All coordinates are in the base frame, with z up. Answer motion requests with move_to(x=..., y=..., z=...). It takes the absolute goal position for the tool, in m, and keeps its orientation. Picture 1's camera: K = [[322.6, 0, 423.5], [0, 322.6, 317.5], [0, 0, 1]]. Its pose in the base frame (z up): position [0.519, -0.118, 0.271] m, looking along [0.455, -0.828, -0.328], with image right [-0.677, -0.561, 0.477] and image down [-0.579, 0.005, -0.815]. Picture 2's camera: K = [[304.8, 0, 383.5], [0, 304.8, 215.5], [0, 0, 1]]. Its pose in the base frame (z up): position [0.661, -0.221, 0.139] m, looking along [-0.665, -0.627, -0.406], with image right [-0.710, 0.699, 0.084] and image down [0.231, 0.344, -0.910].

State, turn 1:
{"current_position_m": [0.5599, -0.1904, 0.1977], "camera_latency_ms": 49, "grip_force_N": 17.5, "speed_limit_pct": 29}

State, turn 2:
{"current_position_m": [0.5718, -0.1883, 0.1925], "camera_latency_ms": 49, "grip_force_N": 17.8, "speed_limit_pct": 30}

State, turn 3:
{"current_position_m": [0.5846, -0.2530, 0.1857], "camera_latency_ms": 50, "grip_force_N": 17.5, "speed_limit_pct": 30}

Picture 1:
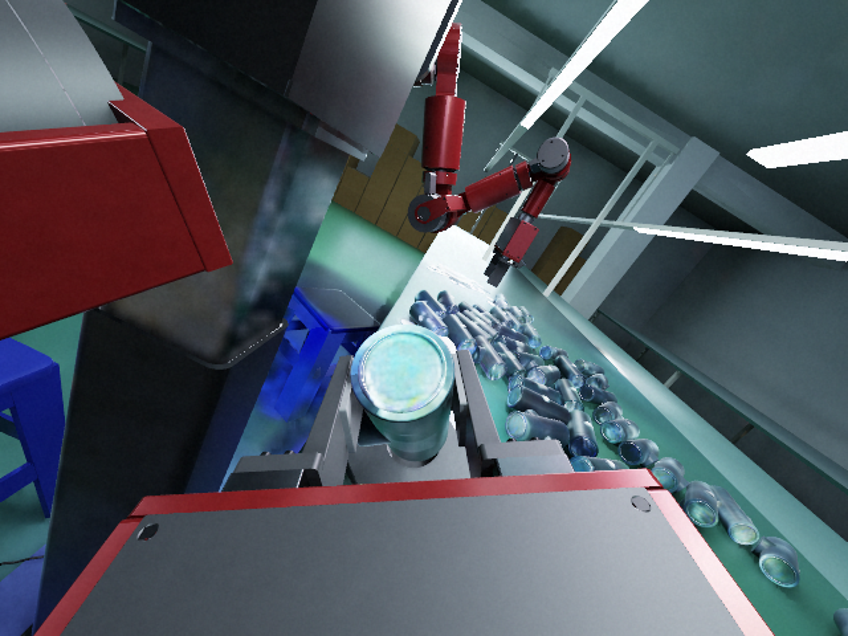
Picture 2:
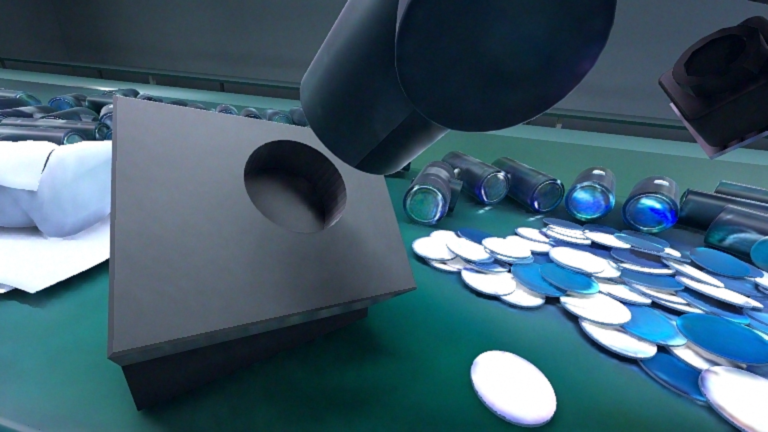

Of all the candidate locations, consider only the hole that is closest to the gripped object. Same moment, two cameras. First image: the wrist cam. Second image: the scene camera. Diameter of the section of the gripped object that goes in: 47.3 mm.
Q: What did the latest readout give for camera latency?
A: 50 ms

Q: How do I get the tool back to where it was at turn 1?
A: move_to(x=0.5599, y=-0.1904, z=0.1977)

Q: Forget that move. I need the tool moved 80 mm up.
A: move_to(x=0.5846, y=-0.2530, z=0.2657)
